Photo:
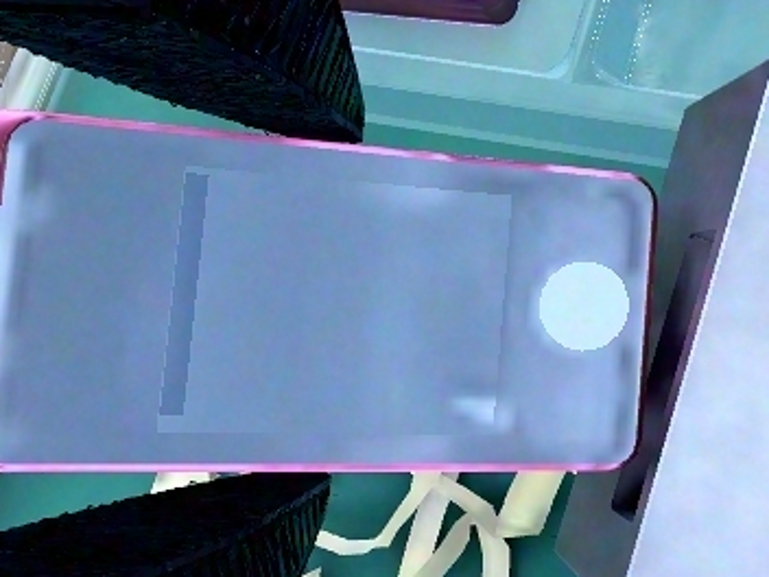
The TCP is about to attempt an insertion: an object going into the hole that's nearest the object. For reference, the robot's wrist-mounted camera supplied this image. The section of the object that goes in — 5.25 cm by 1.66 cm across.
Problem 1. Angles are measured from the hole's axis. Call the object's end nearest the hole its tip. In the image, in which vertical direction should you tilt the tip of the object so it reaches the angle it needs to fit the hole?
Down
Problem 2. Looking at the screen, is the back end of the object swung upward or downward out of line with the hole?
downward
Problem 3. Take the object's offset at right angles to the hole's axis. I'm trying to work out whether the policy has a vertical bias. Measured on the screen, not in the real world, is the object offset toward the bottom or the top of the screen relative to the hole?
Top
